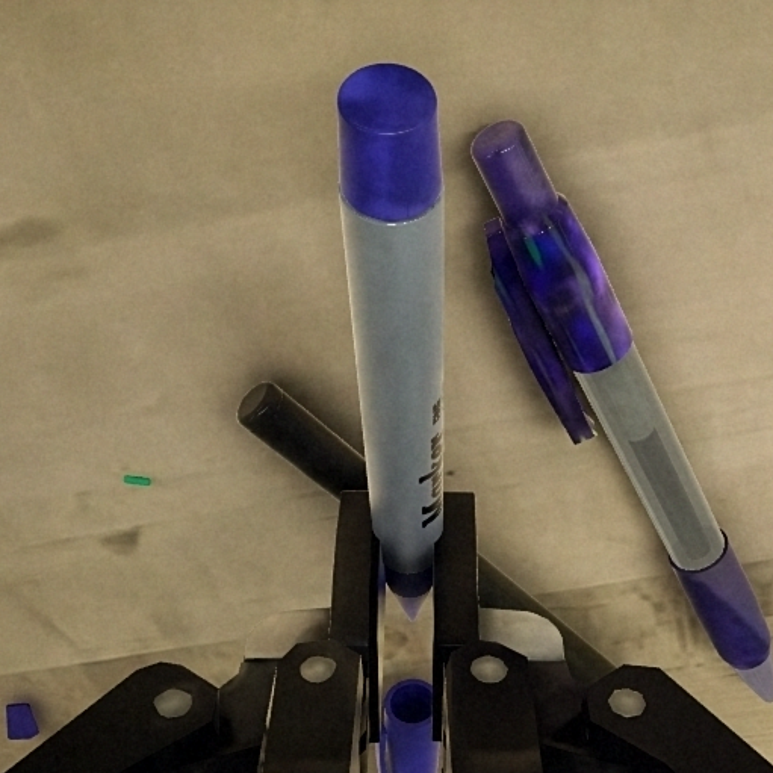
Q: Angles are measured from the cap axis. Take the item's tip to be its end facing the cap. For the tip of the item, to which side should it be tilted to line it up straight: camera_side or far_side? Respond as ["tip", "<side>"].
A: ["tip", "camera_side"]

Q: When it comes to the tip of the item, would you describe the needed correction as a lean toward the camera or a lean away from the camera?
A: Toward

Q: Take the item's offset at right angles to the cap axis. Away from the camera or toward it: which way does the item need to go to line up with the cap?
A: toward

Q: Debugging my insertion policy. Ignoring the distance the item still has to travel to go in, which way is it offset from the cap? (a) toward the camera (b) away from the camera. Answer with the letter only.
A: b
